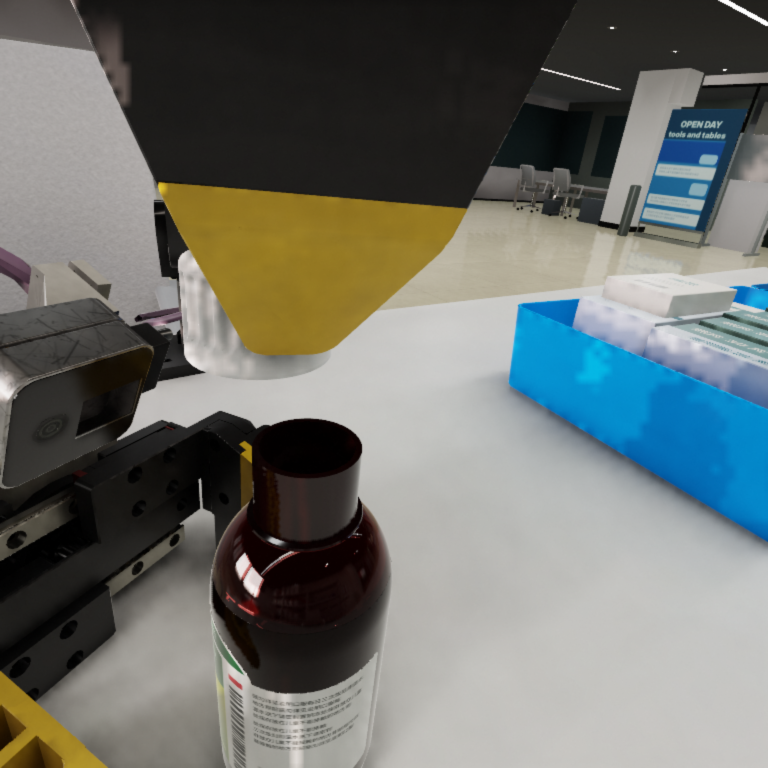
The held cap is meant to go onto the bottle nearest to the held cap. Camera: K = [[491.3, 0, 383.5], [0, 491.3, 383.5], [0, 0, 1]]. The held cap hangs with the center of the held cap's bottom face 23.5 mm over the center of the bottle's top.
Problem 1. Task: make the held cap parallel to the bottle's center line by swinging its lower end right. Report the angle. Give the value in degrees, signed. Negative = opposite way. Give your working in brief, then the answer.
Lower end at [260, 350]
10 mm back along its center line: [259, 304]
If it were straight, that would be at [259, 305]
The difference has a component of 0.4 px left
At about 5.08 px/mm, that's 0.4 / 5.08 = 0.1 mm
Its rear end leans asin(0.1 / 10) = 1° that way, so its lower end points right
So: -1

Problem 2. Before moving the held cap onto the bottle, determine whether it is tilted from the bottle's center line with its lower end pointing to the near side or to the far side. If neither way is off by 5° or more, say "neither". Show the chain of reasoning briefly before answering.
If it were straight, the held cap would be seen about 68° from end-on
It's seen about 68° from end-on
Its rear end leans 68 - 68 = 0°
So: neither

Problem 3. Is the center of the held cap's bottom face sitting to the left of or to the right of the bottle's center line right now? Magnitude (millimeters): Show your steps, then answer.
Lower end at [260, 350], bottle at [308, 445]
Gap along the axis ≈ 23.5 mm
Pushed straight on, it lands at [261, 445]
Its miss has a component of 46.2 px left
Scale that way ≈ 4.37 px/mm
Offset = 46.2 / 4.37 = 10.6 mm
So: 10.6 mm left
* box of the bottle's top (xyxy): [251, 418, 362, 478]
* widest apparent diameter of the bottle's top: 111 px
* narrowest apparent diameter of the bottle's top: 60 px
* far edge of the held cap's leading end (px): [263, 327]
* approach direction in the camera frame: [-0.09, 0.90, 0.43]
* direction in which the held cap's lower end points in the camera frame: [-0.08, 0.90, 0.42]
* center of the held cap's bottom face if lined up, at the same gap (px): [311, 352]
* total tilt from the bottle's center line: 1°
